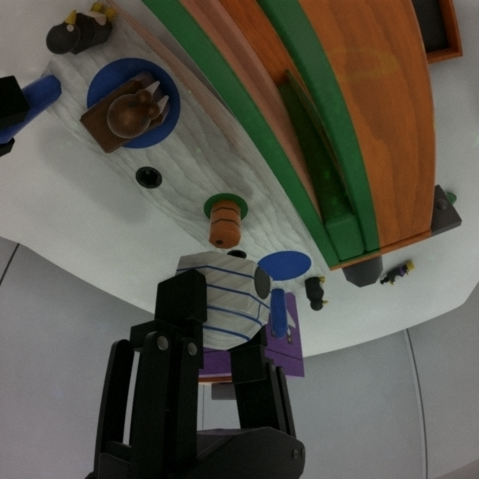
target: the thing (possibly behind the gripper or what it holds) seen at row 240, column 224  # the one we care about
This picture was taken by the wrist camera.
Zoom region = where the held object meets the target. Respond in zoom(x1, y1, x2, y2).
zoom(110, 180, 320, 390)
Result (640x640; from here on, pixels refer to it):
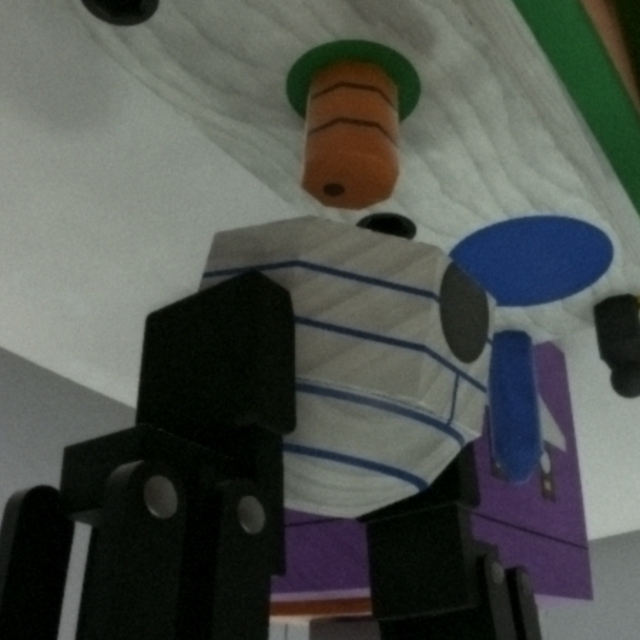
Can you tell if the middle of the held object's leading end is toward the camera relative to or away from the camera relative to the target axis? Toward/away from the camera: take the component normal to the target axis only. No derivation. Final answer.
toward
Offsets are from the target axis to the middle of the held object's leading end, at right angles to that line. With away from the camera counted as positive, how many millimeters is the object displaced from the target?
-3.5 mm
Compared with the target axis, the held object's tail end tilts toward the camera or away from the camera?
away
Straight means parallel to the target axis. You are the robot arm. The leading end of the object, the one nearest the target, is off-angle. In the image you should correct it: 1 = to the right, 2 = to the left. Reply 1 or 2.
2
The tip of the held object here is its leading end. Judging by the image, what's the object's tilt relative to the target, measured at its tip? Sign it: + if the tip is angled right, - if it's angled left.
9°
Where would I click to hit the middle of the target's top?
(349, 184)
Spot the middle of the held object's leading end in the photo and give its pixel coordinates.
(348, 288)
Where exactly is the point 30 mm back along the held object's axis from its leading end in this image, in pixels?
(306, 501)
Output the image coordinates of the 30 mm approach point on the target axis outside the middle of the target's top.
(345, 356)
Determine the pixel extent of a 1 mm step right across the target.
6.3
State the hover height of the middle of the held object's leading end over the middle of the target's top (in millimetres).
21.1 mm
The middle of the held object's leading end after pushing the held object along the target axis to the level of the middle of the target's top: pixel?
(351, 170)
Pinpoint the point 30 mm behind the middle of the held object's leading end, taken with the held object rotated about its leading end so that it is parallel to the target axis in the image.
(345, 500)
